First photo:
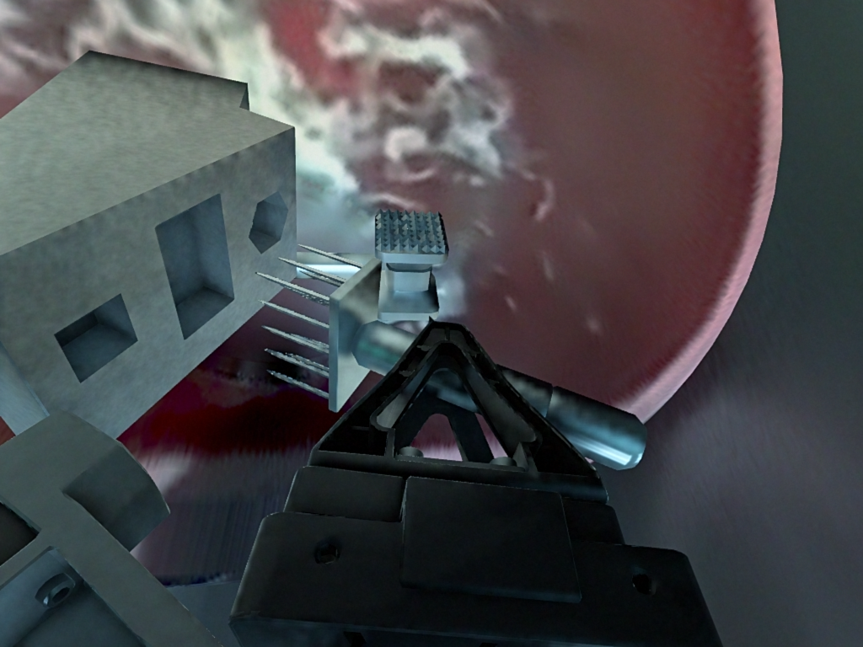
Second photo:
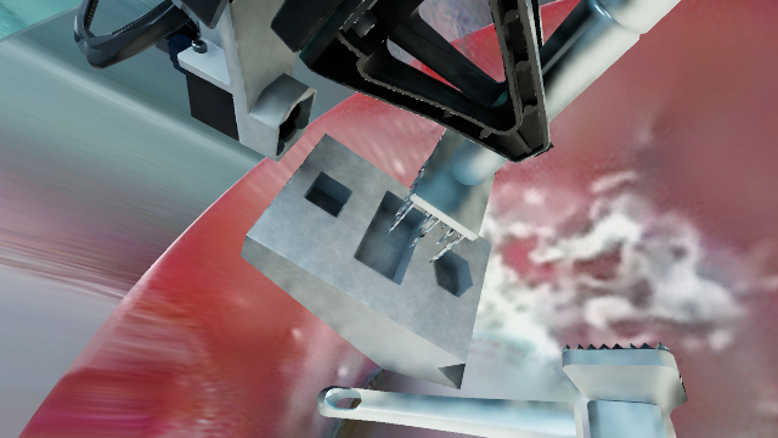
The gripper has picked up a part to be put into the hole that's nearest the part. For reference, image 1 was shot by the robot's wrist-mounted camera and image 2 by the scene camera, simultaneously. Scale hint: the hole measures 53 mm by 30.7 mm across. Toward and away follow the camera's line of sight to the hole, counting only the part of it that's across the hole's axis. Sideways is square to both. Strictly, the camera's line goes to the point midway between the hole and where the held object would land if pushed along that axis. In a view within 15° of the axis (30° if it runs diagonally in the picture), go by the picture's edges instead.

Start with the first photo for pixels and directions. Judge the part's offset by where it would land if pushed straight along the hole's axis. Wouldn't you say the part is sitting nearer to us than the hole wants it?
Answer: No

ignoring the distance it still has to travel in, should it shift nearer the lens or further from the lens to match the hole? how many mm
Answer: nearer the lens, 4.2 mm

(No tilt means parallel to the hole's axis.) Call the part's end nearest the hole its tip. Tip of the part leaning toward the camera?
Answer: No

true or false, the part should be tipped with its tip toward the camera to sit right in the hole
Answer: true

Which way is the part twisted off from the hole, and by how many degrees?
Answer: Clockwise, 3°

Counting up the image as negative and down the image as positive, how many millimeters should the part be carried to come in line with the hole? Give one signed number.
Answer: -2.6 mm

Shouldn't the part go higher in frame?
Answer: Yes
